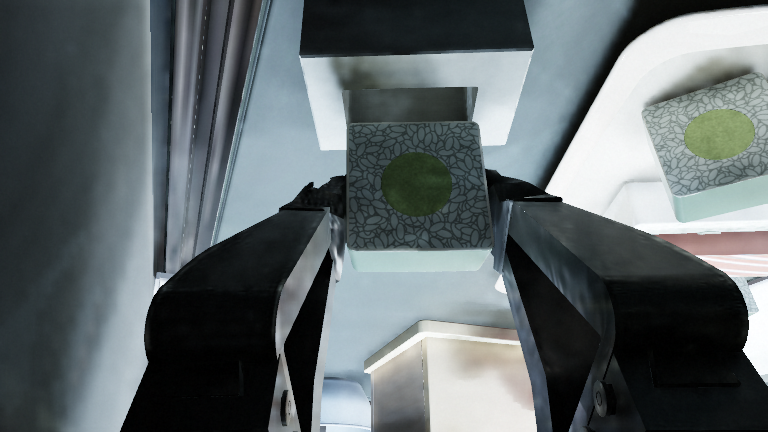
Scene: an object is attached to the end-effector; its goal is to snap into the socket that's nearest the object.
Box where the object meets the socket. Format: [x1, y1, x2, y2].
[310, 20, 560, 270]
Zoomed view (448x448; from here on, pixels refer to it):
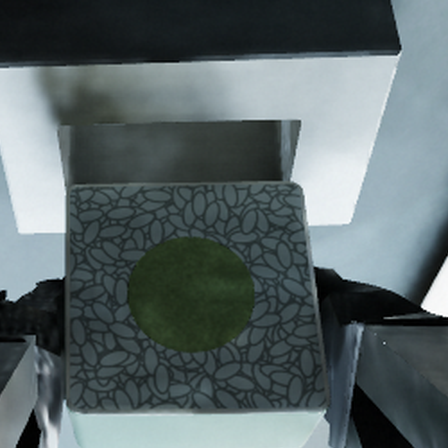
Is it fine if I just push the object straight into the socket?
No. Swing the object's rear end 9° toward the viewer, pivoting on its leading end. Shift the object 1.7 mm toward the viewer. Then push it straight in.
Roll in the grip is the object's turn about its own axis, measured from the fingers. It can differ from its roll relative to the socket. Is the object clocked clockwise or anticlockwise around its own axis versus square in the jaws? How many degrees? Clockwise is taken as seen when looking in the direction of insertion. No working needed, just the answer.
0°
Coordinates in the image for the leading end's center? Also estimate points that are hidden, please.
[181, 212]
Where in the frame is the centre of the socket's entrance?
[177, 169]
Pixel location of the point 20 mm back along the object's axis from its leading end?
[185, 326]
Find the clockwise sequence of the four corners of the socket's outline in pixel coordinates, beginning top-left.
[56, 125], [302, 118], [285, 208], [68, 214]
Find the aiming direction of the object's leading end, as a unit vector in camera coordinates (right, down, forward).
[-0.01, -0.94, 0.34]
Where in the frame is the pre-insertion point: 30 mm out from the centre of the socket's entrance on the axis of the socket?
[186, 325]
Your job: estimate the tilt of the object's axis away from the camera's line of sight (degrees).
61°
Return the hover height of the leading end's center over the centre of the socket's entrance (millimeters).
7.6 mm
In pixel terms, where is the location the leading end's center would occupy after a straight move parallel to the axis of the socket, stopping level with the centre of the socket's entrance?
[179, 176]
